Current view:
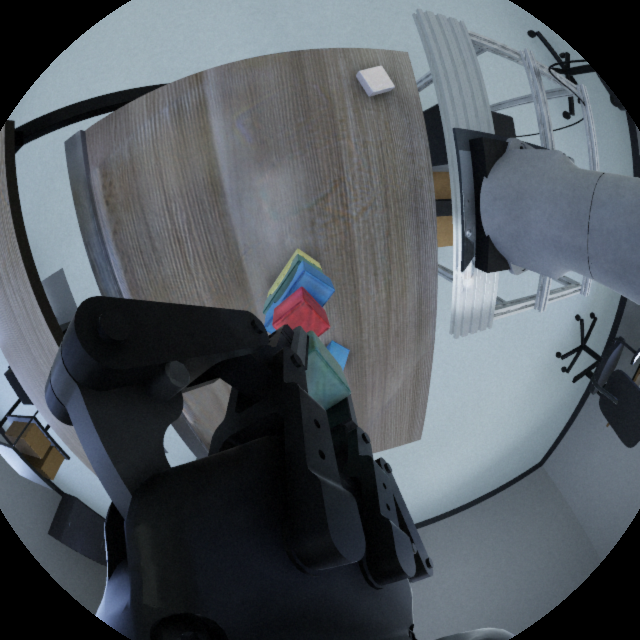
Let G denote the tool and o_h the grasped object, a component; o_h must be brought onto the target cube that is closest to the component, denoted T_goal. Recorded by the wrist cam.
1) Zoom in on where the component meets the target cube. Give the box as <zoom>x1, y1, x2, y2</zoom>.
<zoom>220, 220, 410, 410</zoom>
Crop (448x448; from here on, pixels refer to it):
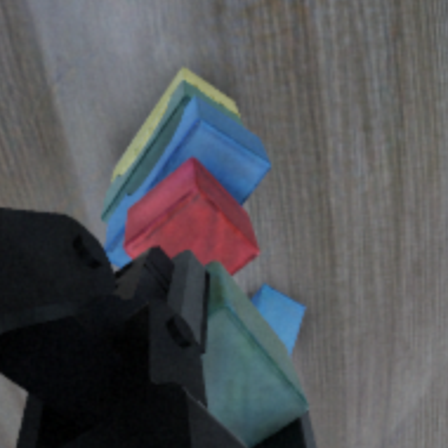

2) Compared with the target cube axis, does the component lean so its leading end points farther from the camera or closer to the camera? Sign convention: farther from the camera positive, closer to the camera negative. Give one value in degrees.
11

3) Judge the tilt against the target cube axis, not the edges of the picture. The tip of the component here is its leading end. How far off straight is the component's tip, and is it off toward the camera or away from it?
11°, away from the camera

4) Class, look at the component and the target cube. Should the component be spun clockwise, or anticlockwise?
anticlockwise

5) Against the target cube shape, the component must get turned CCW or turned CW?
CCW

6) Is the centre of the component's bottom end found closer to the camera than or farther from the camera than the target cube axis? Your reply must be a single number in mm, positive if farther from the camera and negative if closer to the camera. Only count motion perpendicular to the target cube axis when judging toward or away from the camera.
1.6
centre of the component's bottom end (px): (200, 340)
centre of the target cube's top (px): (192, 253)
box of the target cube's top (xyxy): [121, 187, 261, 312]
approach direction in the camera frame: [-0.12, -0.44, 0.89]
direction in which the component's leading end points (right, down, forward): [-0.10, -0.26, 0.96]
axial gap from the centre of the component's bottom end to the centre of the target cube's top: 40.7 mm
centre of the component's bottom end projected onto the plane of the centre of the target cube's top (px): (191, 258)
